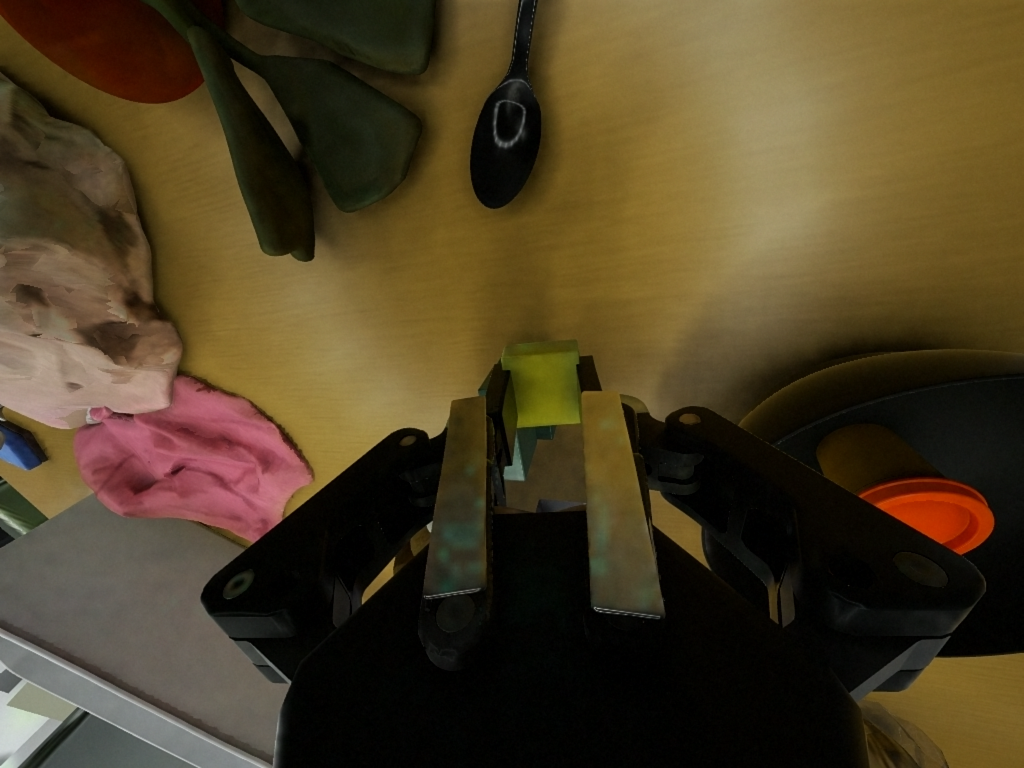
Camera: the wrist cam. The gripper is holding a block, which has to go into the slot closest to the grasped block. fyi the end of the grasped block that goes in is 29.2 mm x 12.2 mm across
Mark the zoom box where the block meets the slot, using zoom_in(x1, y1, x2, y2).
zoom_in(400, 350, 700, 650)
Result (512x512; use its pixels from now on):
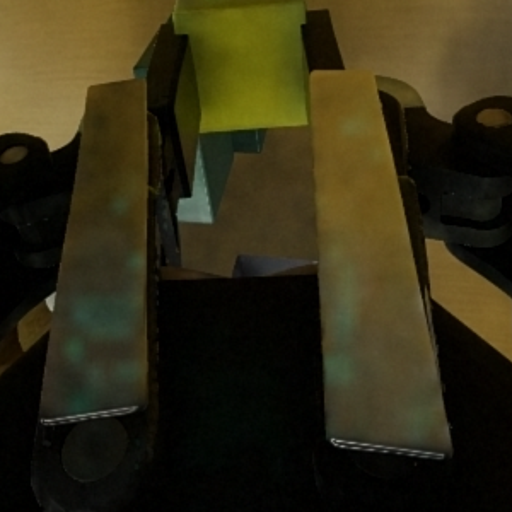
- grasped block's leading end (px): (251, 117)
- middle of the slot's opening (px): (286, 278)
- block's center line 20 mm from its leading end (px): (243, 46)
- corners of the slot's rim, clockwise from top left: (237, 253), (344, 263), (340, 307), (226, 293)
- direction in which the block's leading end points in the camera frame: [0.14, 0.87, 0.48]
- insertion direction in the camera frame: [0.16, 0.86, 0.48]
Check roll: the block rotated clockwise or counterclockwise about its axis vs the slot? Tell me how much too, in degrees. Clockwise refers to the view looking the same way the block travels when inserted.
11 degrees counterclockwise
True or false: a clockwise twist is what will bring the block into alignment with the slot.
True
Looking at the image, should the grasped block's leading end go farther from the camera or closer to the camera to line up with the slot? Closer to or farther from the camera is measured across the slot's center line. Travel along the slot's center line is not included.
farther
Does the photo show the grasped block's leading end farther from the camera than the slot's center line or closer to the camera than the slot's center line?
closer
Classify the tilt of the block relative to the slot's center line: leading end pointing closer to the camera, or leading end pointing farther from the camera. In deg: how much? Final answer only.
1 degree closer
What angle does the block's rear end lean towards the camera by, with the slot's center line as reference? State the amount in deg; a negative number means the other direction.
-1
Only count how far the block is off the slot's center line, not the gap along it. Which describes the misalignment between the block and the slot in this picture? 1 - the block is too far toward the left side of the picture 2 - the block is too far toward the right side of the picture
1
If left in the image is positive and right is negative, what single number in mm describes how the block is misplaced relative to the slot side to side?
+3.3 mm
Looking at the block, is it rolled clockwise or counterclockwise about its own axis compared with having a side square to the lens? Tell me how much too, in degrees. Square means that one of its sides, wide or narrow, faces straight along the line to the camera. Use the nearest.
4 degrees clockwise
